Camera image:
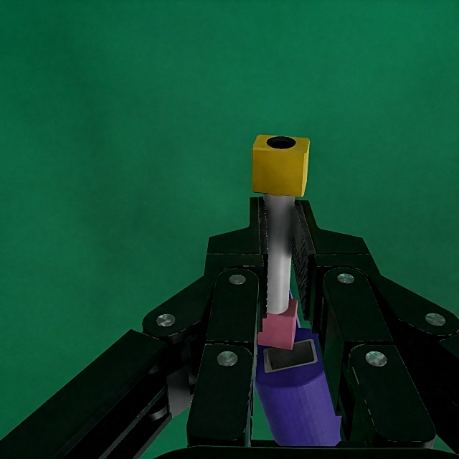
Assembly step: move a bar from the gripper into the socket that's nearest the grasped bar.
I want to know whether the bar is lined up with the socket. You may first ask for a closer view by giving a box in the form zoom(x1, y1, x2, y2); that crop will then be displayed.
zoom(210, 200, 410, 400)
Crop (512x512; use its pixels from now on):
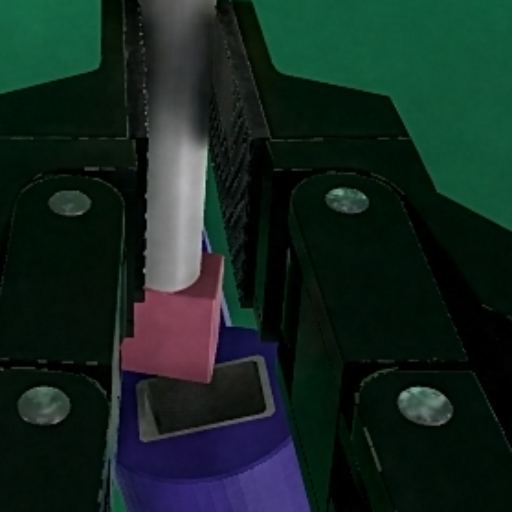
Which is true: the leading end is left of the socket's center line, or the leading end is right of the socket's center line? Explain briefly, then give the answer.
Leading end at (162, 353), socket at (203, 397)
Gap along the axis ≈ 7.6 mm
Pushed straight in, it lands at (174, 391)
Its miss has a component of 25.8 px left
Scale that way ≈ 6.47 px/mm
Offset = 25.8 / 6.47 = 4.0 mm
Answer: left
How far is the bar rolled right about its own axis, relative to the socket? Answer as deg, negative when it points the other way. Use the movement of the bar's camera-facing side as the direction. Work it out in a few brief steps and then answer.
Across its leading end, its midline runs from (111, 345) to (214, 361)
Matched to the socket, that would run from (110, 354) to (214, 352)
So it's rolled about 14° left
Answer: -14
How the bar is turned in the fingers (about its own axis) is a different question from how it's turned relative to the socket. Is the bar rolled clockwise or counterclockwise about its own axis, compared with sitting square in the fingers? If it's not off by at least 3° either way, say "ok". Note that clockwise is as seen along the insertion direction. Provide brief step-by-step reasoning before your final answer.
Across its leading end, its midline runs from (111, 345) to (214, 361)
Square in the fingers, that would run from (110, 353) to (214, 353)
So it's rolled about 12° clockwise
Answer: clockwise
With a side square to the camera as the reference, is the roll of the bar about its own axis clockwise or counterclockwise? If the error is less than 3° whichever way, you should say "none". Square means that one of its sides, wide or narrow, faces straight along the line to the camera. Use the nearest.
clockwise
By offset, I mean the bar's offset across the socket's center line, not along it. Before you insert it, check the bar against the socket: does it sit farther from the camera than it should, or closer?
Farther
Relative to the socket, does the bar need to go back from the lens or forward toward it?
Forward toward the lens, 3.4 mm.
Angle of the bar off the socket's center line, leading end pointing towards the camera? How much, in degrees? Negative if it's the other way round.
-11
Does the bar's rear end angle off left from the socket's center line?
no
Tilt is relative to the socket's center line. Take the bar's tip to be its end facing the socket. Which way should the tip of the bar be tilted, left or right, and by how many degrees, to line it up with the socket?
Right, 14 degrees
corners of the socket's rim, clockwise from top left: (143, 383), (256, 358), (267, 412), (147, 437)
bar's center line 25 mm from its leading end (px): (167, 231)
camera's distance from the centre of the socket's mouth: 20.1 cm
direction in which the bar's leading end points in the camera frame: [0.02, 0.82, 0.57]
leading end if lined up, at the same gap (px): (191, 359)
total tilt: 17°
